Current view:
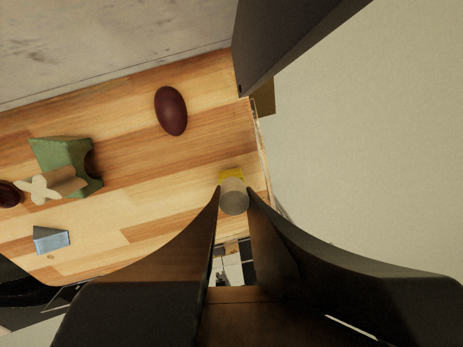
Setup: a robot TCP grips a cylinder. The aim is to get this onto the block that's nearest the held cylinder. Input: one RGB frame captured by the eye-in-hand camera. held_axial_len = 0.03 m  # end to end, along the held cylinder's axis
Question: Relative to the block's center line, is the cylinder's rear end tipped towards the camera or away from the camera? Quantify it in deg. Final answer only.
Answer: 0 degrees
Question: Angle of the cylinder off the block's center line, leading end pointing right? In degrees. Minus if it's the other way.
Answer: 1
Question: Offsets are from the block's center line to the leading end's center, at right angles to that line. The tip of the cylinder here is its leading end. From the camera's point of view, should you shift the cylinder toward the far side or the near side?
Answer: The far side
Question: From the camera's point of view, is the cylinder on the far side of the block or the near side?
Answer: The near side
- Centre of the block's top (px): [232, 189]
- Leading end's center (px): [232, 188]
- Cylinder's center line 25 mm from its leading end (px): [233, 200]
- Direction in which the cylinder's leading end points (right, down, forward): [-0.06, -0.39, 0.92]
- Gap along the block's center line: 2 mm
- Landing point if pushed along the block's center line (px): [231, 186]
